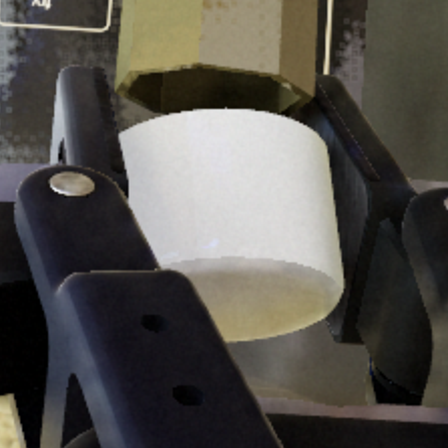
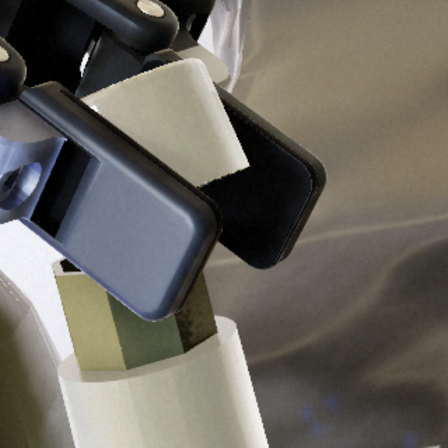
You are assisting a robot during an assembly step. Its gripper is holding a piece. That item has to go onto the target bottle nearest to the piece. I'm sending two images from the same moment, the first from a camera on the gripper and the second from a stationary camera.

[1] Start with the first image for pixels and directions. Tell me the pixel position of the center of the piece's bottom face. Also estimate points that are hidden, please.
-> (209, 165)
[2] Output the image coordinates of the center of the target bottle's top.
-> (211, 94)
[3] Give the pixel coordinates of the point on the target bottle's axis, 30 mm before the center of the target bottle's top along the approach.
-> (196, 331)
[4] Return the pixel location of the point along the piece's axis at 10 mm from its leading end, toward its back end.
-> (215, 234)
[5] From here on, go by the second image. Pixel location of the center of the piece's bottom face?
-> (163, 201)
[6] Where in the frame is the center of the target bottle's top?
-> (121, 250)
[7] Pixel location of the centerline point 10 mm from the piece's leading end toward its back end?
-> (139, 145)
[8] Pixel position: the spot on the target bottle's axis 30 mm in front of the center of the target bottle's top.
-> (77, 77)
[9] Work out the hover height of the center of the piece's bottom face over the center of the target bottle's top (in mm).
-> 7.1
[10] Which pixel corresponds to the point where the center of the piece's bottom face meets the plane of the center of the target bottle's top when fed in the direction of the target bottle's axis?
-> (173, 242)
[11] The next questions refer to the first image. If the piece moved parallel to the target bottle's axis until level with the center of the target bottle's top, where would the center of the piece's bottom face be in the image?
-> (212, 115)
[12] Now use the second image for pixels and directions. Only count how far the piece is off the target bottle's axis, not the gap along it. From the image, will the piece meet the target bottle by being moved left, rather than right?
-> Yes
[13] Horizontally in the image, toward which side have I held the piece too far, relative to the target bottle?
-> The right.
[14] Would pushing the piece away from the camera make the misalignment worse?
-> No
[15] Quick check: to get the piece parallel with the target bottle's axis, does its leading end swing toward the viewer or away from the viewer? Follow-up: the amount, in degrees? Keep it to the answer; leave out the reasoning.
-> 13° away
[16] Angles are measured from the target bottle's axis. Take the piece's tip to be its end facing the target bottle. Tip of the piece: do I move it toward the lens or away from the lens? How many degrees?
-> Away from the lens, 13°
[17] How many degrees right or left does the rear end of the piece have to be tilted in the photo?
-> 9° right.
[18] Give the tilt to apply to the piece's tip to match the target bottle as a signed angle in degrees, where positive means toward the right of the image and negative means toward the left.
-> -9°
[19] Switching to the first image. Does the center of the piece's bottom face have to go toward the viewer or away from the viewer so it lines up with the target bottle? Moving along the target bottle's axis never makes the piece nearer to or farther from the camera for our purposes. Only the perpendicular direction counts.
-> Toward
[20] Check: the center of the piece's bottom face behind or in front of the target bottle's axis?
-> Behind
